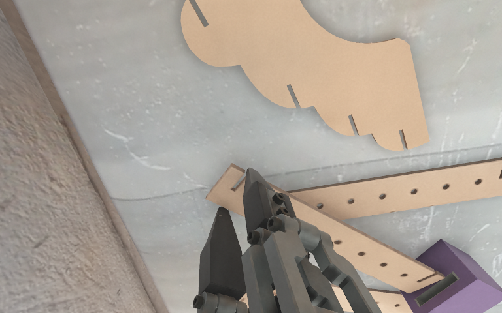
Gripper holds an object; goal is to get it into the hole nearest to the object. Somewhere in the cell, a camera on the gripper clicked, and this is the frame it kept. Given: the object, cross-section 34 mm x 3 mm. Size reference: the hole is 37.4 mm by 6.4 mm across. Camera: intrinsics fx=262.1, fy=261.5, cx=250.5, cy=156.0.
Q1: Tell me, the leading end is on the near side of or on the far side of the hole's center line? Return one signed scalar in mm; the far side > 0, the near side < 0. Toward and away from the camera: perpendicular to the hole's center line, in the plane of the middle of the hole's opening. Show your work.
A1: Leading end at (425, 284), hole at (435, 289)
Gap along the axis ≈ 3.7 mm
Pushed straight in, it lands at (428, 285)
Its miss has a component of 8.3 px to the far side
Scale that way ≈ 1.3 px/mm
Offset = 8.3 / 1.3 = 6.4 mm
=> 6.4
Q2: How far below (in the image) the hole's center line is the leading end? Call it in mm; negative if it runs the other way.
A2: -0.3
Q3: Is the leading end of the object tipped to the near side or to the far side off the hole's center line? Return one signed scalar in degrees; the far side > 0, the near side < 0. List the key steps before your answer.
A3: If it were straight, the object would be seen about 35° from end-on
It's seen about 35° from end-on
Its rear end leans 35 - 35 = 0°
=> 0
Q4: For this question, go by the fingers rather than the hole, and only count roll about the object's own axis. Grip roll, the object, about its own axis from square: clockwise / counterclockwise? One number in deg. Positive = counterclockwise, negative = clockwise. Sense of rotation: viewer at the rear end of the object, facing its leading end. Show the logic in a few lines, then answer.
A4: Across its leading end, its midline runs from (408, 291) to (444, 276)
Square in the fingers, that would run from (410, 295) to (441, 272)
So it's rolled about 11° clockwise
=> -11
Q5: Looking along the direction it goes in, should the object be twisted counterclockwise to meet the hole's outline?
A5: Yes.
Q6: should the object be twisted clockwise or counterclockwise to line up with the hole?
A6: counterclockwise
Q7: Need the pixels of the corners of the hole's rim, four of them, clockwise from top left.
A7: (415, 298), (451, 272), (457, 279), (420, 305)
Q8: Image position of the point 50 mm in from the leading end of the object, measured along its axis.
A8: (383, 263)
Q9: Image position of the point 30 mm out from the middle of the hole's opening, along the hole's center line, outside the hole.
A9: (411, 277)
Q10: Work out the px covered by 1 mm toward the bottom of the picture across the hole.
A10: 1.2
